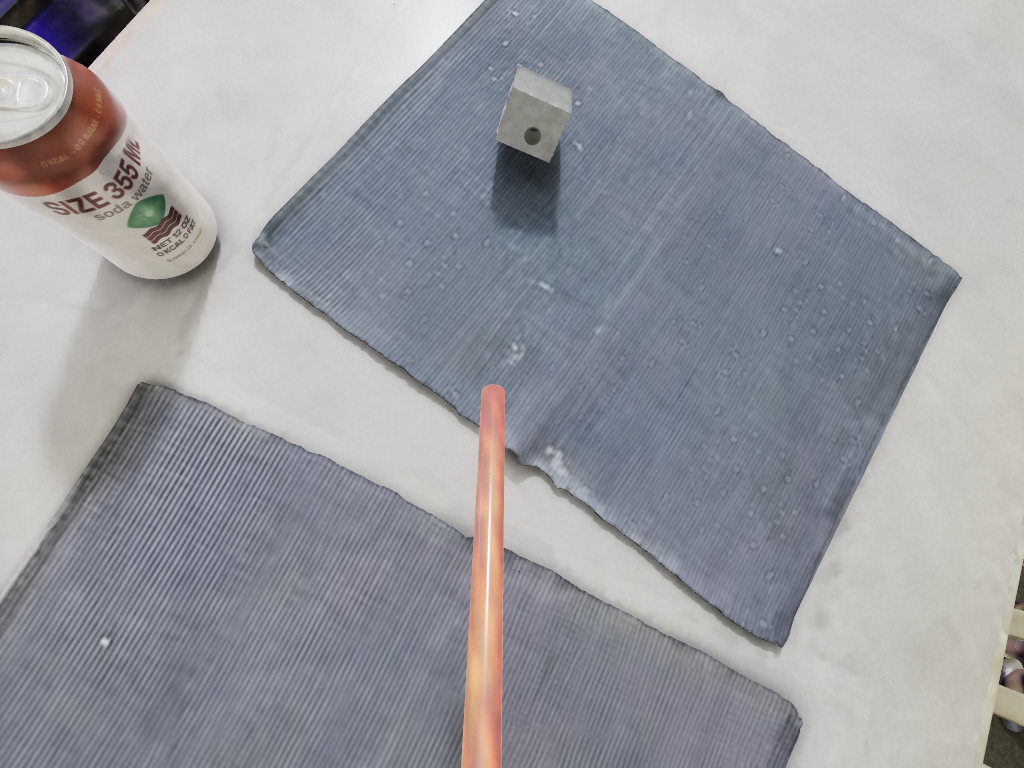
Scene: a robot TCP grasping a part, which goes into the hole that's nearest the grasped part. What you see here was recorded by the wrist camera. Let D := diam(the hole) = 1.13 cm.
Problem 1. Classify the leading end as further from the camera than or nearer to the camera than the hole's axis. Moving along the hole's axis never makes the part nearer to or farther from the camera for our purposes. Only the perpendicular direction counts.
Further

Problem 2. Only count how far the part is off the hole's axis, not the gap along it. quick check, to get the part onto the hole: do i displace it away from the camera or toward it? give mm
toward the camera, 3 mm

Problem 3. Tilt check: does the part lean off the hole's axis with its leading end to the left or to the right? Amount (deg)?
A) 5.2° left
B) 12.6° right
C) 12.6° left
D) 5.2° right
A

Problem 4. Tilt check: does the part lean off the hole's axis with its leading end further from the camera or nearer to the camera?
Further

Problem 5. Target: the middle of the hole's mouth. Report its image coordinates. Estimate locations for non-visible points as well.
(532, 136)

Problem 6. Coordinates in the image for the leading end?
(493, 391)

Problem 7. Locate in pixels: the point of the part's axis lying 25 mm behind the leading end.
(491, 448)

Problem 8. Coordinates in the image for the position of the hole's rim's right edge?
(541, 137)

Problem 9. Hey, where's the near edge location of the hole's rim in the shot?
(533, 127)

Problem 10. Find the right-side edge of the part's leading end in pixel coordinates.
(505, 392)

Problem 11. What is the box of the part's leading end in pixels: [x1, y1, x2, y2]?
[481, 383, 505, 399]

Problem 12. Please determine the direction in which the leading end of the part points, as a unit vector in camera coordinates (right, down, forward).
[0.00, -0.75, 0.67]

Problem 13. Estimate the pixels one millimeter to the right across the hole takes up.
1.5

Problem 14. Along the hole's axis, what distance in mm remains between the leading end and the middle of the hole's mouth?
214 mm

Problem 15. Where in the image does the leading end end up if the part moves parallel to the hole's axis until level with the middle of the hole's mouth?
(531, 140)
